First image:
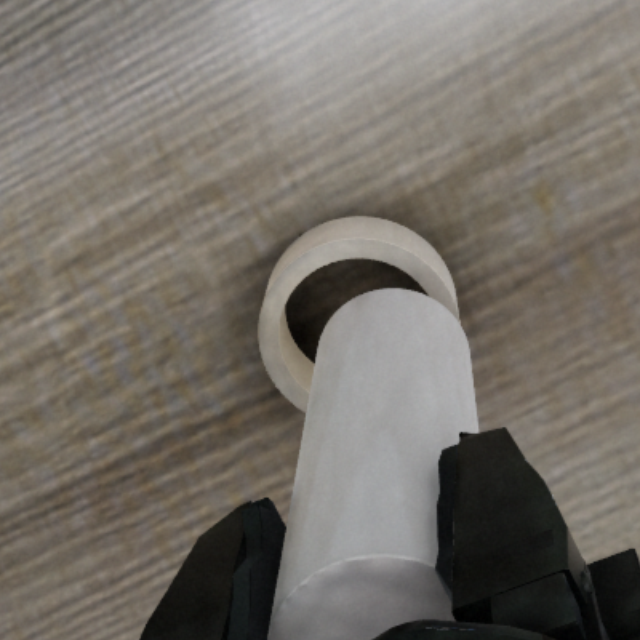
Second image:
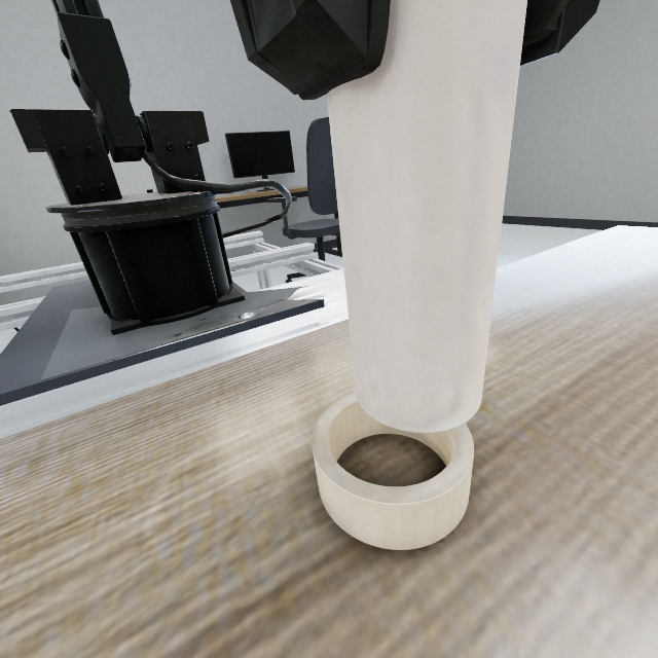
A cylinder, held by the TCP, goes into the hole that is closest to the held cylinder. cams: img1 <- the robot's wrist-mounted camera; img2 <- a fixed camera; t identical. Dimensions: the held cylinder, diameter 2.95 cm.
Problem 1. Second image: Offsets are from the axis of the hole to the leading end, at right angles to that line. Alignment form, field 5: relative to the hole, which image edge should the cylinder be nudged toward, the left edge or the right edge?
Left edge
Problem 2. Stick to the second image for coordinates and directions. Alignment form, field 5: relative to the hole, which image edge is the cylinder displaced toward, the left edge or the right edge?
Right edge
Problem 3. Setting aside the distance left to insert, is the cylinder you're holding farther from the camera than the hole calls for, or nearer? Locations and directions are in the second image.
Farther
